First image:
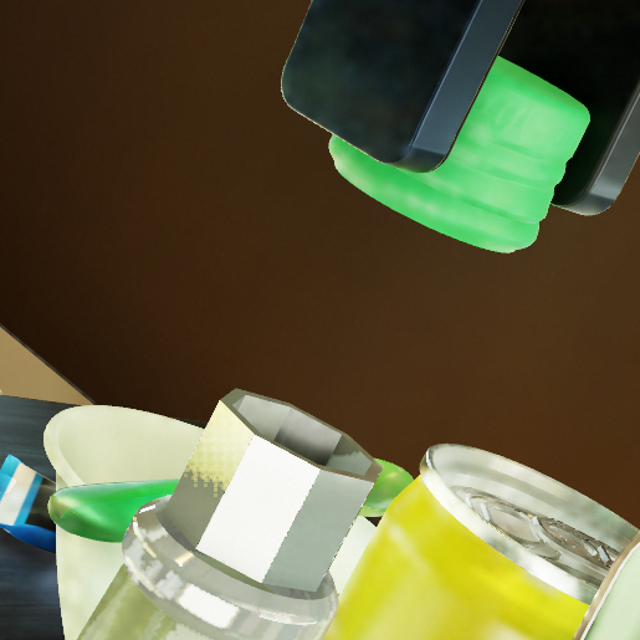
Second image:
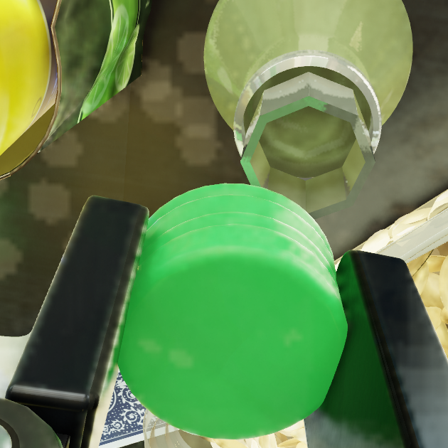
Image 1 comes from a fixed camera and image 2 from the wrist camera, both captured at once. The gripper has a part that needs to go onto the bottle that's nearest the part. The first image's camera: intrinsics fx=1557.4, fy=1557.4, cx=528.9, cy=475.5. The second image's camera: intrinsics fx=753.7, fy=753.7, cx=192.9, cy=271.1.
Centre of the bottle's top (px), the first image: (304, 434)
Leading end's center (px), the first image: (426, 206)
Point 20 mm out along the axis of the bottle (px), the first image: (385, 278)
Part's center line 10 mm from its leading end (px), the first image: (462, 127)
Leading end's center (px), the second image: (230, 271)
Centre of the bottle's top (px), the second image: (306, 161)
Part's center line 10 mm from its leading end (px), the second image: (230, 314)
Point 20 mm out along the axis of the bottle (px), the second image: (307, 215)
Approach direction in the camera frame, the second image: [0.13, -0.48, 0.87]
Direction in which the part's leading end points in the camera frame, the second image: [0.05, -0.49, 0.87]
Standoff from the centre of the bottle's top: 28.1 mm
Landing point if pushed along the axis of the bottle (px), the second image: (245, 187)
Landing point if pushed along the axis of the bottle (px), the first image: (317, 415)
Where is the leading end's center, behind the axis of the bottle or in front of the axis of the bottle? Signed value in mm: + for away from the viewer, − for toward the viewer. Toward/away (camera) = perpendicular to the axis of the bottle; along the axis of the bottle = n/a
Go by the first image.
10.5
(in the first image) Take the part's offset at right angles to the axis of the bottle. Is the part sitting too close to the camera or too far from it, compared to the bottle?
Too far
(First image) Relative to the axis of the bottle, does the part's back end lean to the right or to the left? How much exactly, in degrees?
3° left
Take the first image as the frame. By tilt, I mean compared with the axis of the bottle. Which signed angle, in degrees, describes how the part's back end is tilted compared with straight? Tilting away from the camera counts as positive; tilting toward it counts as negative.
-4°
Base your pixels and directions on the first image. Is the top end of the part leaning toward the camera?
Yes
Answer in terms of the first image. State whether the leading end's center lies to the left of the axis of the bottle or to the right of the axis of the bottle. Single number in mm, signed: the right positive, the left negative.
0.3
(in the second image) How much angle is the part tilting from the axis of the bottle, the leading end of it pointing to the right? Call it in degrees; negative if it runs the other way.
-5
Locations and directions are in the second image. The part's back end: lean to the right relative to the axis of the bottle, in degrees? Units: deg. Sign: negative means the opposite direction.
5
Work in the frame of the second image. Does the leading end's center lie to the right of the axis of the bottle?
No
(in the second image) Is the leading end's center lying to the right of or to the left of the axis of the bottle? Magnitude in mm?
9.2 mm left
